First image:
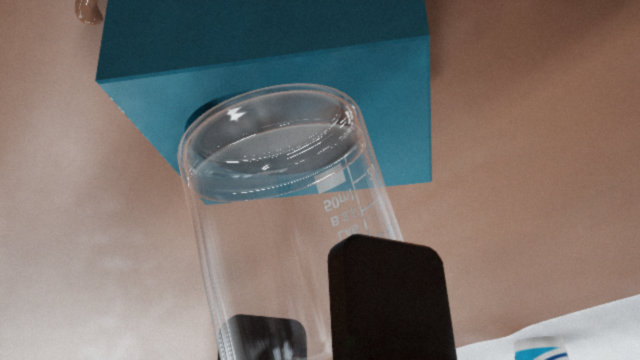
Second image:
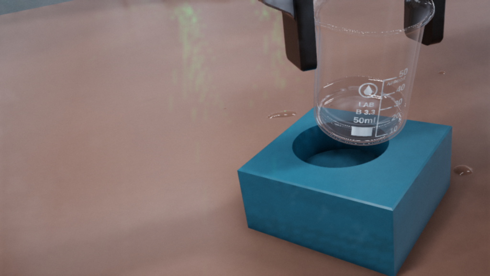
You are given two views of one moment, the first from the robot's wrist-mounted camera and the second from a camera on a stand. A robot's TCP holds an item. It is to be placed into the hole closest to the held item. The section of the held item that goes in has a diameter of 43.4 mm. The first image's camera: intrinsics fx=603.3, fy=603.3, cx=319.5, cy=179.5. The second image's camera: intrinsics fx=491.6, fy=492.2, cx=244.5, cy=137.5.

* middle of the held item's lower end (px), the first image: [267, 124]
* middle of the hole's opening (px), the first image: [271, 137]
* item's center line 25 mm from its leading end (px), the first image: [294, 224]
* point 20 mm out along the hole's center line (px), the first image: [271, 208]
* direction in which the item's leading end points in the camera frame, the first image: [-0.27, -0.91, 0.32]
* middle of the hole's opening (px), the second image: [339, 142]
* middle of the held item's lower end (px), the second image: [358, 119]
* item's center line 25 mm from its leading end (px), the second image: [363, 76]
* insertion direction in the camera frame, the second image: [0.15, 0.88, 0.46]
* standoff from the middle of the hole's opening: 0.0052 m
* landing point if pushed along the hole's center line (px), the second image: [359, 129]
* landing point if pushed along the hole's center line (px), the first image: [267, 105]
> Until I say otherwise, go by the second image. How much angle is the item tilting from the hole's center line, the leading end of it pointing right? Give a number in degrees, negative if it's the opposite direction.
-7
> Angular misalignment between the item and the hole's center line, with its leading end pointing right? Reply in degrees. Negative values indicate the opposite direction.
-7
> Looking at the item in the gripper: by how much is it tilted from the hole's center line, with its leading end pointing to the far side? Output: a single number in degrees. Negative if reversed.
13
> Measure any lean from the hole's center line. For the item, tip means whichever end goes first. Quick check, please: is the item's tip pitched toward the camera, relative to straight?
No
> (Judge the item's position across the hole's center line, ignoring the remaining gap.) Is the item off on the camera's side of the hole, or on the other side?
the other side
